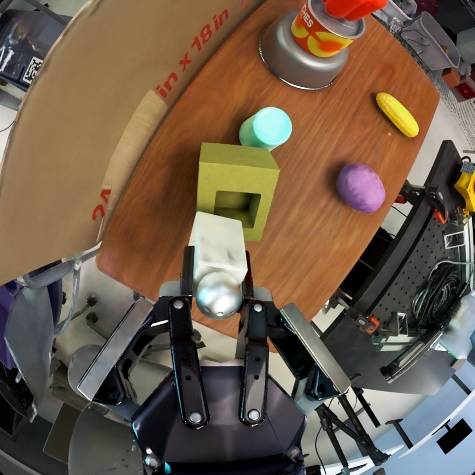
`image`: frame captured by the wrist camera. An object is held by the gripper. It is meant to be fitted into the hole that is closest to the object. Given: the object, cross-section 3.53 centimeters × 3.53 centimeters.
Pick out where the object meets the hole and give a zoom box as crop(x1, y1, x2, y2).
crop(50, 170, 280, 400)
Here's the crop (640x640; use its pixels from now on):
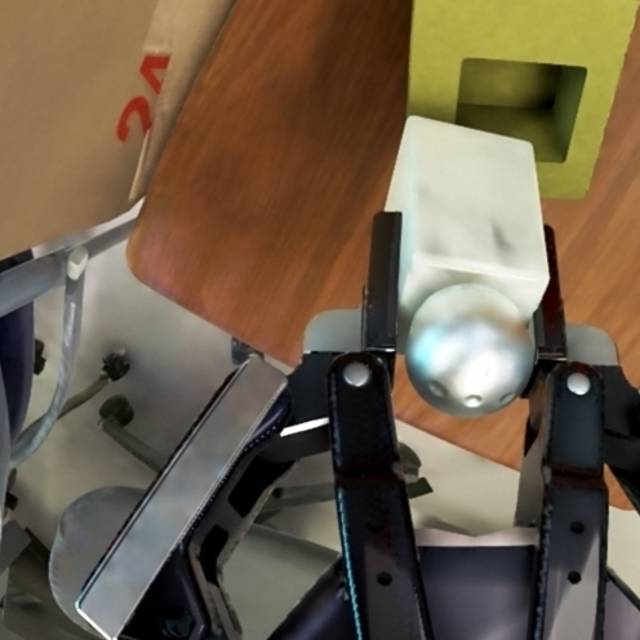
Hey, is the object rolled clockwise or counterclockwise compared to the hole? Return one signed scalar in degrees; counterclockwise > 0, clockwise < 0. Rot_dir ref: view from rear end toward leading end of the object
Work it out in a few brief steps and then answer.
Across its leading end, its midline runs from (394, 169) to (514, 194)
Matched to the hole, that would run from (392, 179) to (516, 184)
So it's rolled about 11° clockwise
So: -11
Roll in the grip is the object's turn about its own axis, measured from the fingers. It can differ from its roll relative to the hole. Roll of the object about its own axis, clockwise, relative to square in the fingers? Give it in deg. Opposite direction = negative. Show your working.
Across its leading end, its midline runs from (394, 169) to (514, 194)
Square in the fingers, that would run from (392, 177) to (516, 186)
So it's rolled about 9° clockwise
So: 9
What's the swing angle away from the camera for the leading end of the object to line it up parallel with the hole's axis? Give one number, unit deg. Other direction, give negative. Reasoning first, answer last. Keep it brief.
If it were straight, the object would be seen about 42° from end-on
It's seen about 31° from end-on
Its rear end leans 42 - 31 = 11° toward the camera, so its leading end points away from the camera
So: -11
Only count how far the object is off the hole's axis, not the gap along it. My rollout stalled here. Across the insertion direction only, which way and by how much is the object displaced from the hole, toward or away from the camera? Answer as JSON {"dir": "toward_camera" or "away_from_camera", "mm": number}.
{"dir": "away_from_camera", "mm": 8.5}
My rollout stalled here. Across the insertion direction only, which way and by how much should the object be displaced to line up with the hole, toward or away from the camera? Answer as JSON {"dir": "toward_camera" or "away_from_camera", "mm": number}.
{"dir": "toward_camera", "mm": 8.5}
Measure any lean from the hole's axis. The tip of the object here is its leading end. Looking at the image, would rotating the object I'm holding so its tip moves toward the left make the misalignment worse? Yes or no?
Yes
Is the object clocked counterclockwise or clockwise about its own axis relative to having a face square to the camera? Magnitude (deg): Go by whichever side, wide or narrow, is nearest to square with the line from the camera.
clockwise, 18°
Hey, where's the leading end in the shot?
(455, 181)
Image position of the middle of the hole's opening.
(517, 113)
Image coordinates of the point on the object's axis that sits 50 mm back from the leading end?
(464, 298)
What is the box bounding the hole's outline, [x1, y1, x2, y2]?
[451, 56, 588, 163]
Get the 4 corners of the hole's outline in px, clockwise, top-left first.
(461, 56), (588, 67), (565, 163), (451, 157)
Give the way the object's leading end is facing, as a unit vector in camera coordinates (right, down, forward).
[-0.12, -0.52, 0.85]
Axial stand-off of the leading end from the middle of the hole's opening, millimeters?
18.5 mm
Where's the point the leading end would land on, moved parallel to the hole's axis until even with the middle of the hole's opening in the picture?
(454, 141)
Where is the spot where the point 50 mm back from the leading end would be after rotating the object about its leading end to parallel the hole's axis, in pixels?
(459, 328)
